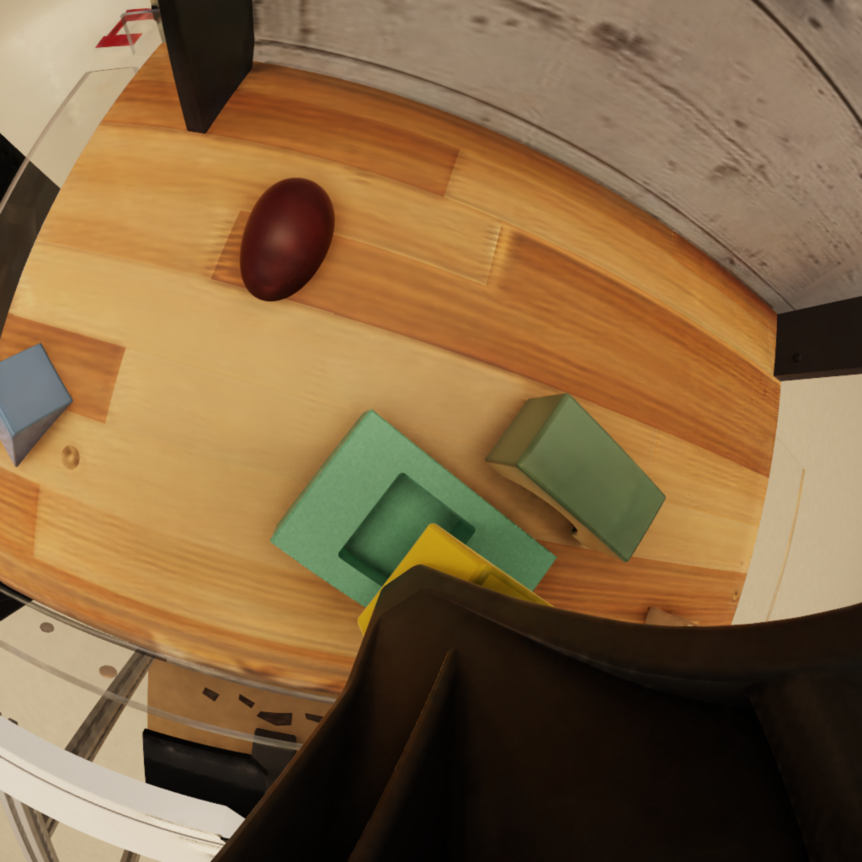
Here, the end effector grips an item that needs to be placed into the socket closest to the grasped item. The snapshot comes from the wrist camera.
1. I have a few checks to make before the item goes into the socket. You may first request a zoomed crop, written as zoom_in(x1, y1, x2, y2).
zoom_in(260, 370, 610, 720)
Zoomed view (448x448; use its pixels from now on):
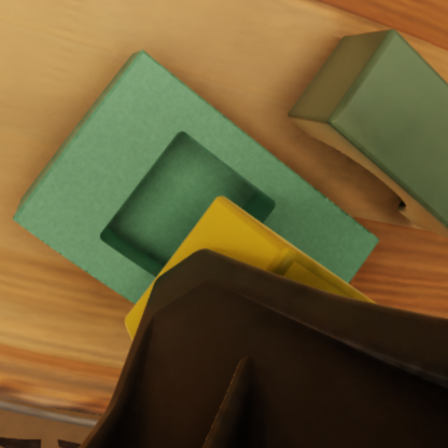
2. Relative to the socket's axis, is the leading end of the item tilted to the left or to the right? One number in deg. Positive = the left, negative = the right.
6
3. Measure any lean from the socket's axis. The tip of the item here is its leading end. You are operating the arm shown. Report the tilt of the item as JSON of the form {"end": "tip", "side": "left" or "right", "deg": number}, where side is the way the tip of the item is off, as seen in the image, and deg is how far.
{"end": "tip", "side": "left", "deg": 6}
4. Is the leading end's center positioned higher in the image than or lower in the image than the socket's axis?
lower
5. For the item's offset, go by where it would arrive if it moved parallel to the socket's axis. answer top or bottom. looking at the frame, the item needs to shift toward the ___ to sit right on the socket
top
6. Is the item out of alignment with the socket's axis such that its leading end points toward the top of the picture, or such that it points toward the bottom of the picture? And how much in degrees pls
4 deg up
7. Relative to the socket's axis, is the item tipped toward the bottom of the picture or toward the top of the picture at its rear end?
down
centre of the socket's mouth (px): (190, 221)
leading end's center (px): (225, 292)
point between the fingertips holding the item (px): (246, 304)
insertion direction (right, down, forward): [-0.25, 0.00, 0.97]
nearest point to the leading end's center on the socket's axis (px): (221, 259)
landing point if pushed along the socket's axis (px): (193, 248)
